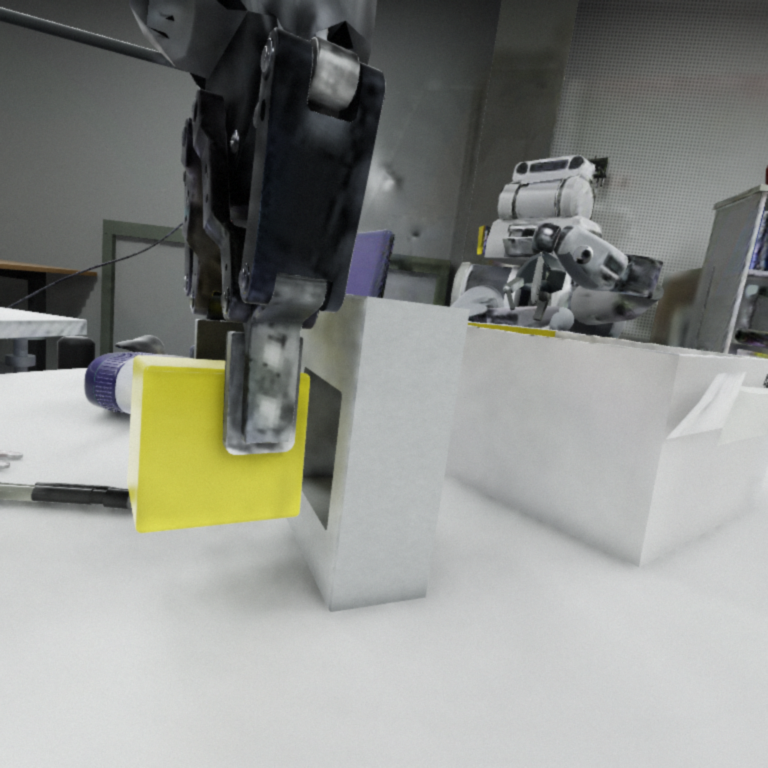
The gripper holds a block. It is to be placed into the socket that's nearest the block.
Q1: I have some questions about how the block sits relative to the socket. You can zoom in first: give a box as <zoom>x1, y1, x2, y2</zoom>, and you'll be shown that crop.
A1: <zoom>50, 250, 420, 620</zoom>
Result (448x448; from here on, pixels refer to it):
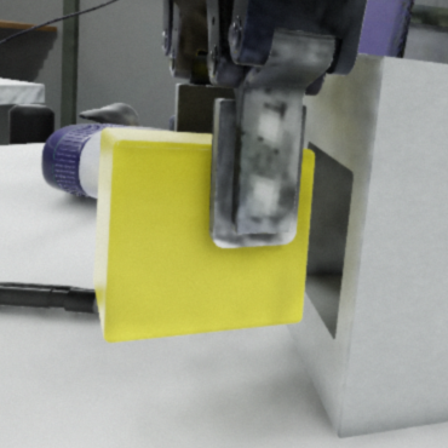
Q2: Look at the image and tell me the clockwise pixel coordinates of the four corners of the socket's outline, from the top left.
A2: [308, 140], [354, 172], [335, 341], [295, 274]
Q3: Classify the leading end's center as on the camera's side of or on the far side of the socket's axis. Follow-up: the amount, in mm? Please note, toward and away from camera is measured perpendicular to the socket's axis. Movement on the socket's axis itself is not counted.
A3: camera's side, 1.2 mm
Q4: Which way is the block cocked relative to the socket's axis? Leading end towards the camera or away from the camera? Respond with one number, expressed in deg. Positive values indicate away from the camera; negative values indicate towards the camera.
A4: +6.5
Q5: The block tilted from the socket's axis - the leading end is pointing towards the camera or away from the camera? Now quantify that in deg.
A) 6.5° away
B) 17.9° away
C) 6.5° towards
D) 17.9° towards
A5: A
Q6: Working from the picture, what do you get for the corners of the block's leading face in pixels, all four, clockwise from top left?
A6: [263, 136], [317, 150], [303, 324], [253, 275]
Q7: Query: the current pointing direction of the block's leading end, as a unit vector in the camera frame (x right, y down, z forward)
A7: [0.86, 0.04, 0.51]
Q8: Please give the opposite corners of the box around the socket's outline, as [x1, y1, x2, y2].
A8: [295, 140, 354, 341]
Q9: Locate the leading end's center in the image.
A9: [281, 220]
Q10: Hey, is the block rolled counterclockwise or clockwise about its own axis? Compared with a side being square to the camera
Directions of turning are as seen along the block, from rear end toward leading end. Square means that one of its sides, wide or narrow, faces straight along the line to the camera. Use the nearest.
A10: clockwise
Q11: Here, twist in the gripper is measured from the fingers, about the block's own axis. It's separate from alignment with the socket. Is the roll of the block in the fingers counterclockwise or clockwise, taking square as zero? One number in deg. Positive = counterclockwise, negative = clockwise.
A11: +3.2
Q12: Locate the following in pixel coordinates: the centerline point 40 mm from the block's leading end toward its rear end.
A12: [141, 222]
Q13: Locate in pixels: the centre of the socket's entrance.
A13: [320, 231]
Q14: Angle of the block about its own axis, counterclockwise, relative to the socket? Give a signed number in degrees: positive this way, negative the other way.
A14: +5.8
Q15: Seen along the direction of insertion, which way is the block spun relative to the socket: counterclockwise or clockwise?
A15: It's spun counterclockwise.
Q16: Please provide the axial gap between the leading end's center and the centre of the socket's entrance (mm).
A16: 12.9 mm
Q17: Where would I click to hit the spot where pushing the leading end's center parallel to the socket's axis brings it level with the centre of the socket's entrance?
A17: [321, 220]
